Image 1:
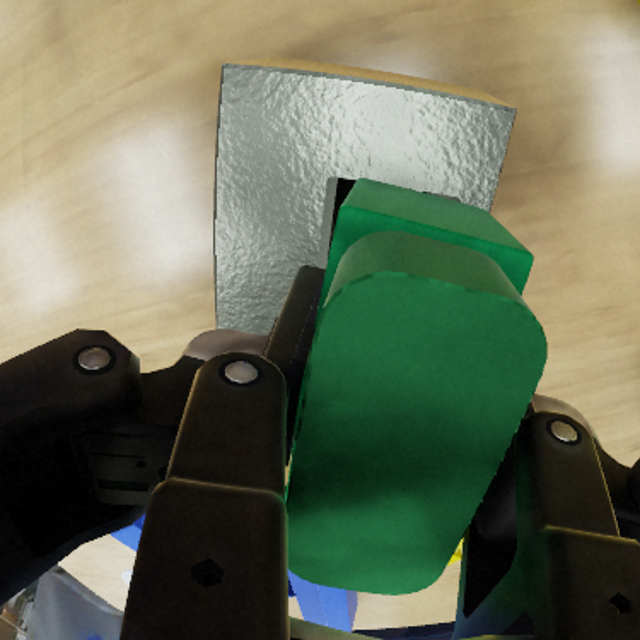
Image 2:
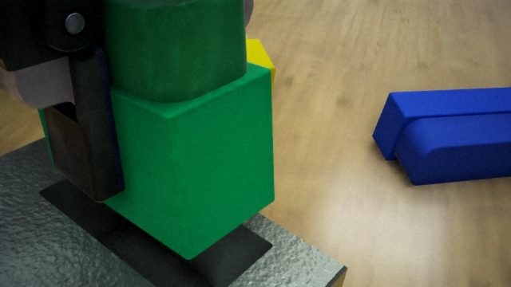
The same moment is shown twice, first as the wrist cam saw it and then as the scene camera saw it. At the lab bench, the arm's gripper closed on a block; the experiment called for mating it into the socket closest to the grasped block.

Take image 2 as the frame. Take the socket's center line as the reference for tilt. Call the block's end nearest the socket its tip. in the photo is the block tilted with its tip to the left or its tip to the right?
right

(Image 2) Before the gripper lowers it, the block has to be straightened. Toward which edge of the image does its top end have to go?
Right

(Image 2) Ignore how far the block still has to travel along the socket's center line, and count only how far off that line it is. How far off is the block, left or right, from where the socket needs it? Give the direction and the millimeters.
1.5 mm right

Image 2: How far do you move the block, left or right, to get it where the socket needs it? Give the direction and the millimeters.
1.5 mm left

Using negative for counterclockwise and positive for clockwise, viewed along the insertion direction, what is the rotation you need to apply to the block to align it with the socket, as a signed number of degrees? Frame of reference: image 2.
-4°

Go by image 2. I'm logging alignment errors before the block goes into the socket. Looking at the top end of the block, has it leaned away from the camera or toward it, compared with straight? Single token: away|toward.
away

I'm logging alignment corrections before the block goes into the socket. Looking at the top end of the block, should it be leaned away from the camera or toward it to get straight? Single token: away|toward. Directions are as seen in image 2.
toward

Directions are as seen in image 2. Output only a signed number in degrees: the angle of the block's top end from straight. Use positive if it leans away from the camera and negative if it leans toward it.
6

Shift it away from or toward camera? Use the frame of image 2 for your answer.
Toward
